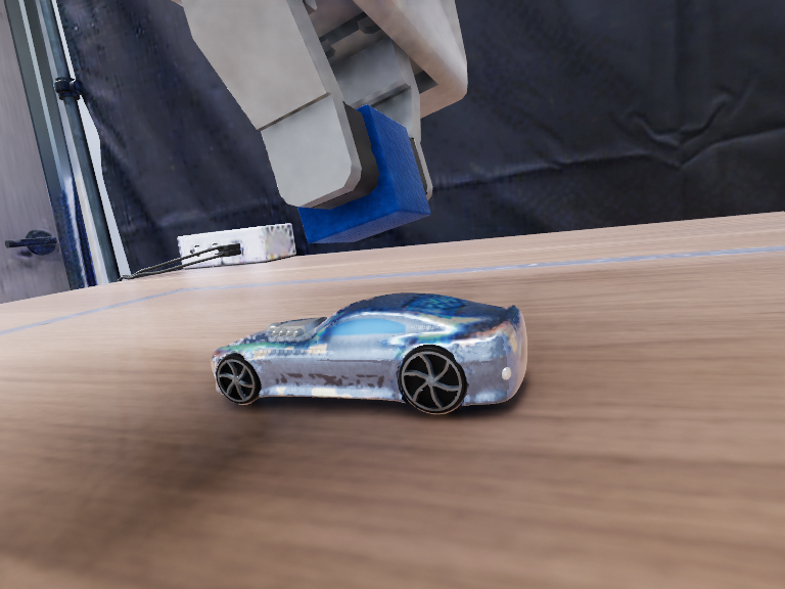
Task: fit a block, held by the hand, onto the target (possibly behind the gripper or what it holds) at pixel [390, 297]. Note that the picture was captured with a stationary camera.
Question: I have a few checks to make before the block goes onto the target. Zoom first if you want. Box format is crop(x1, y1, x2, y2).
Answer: crop(250, 120, 480, 350)
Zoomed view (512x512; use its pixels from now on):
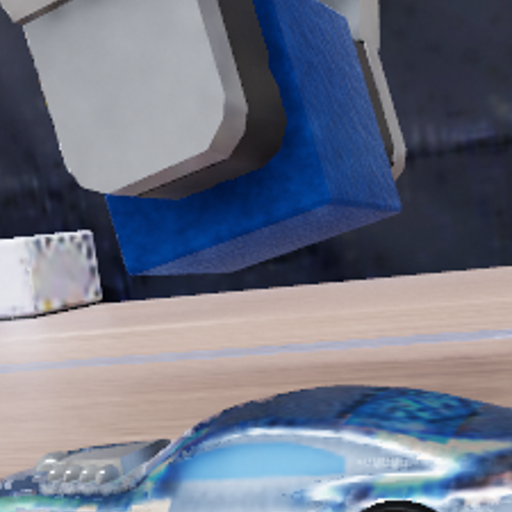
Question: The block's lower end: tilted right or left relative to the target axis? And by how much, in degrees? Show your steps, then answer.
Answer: Lower end at (273, 242)
10 mm back along its center line: (248, 159)
If it were straight, that would be at (262, 154)
The difference has a component of 14.3 px left
At about 8.76 px/mm, that's 14.3 / 8.76 = 1.6 mm
Its tail end leans asin(1.6 / 10) = 9° that way, so its lower end points right
=> Right, 9°
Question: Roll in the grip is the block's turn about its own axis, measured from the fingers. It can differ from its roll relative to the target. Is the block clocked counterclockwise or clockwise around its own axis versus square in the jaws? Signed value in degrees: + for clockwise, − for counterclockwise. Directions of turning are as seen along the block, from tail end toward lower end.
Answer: -1
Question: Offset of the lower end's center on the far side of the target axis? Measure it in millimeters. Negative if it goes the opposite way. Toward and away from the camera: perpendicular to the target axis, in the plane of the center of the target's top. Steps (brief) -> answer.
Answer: Lower end at (273, 242), target at (311, 395)
Gap along the axis ≈ 15.4 mm
Pushed straight on, it lands at (289, 374)
Its miss has a component of 23.0 px farther from the camera
Scale that way ≈ 1.41 px/mm
Offset = 23.0 / 1.41 = 16.3 mm
=> 16.3
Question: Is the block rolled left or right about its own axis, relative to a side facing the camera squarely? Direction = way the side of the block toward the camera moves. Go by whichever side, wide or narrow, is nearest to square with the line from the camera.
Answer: Left
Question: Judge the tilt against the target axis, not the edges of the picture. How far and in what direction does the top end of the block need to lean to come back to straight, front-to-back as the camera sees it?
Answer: 9° toward the camera
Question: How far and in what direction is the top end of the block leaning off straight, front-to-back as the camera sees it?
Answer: 9° away from the camera
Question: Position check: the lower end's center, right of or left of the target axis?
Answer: Left
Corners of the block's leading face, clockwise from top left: (126, 277), (330, 202), (404, 212), (229, 273)
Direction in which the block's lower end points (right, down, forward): [0.28, 0.96, 0.01]
